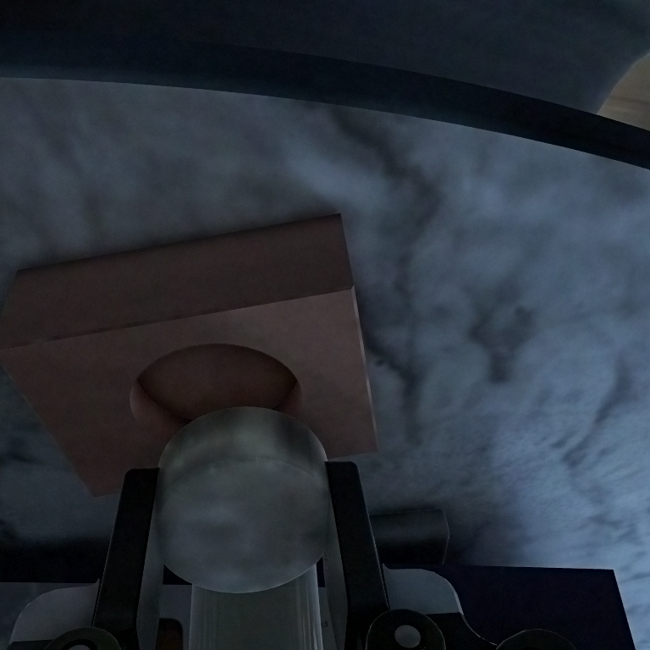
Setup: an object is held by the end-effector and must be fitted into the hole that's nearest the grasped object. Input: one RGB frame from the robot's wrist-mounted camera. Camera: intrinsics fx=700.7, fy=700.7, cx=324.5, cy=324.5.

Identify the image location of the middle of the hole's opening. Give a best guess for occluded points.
(217, 404)
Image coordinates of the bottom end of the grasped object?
(243, 475)
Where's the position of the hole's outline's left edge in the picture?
(130, 404)
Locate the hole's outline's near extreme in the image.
(217, 343)
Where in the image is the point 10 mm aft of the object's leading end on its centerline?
(244, 508)
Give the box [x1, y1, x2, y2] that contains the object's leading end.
[157, 406, 327, 536]
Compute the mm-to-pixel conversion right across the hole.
4.6
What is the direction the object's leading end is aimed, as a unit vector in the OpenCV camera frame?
[-0.12, -0.49, 0.87]
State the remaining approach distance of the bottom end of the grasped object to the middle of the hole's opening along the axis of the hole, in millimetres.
12.3 mm
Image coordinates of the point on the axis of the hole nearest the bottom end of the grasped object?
(216, 449)
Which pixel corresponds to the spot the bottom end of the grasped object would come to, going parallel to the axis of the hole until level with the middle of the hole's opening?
(243, 430)
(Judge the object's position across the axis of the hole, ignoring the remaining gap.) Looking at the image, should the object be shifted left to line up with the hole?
Yes
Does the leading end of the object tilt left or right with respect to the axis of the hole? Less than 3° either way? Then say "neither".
neither
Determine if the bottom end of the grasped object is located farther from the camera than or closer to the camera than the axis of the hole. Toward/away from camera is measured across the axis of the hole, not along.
farther
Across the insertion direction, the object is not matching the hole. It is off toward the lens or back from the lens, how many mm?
Back from the lens, 9.1 mm.
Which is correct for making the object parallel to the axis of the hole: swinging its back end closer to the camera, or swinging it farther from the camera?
farther
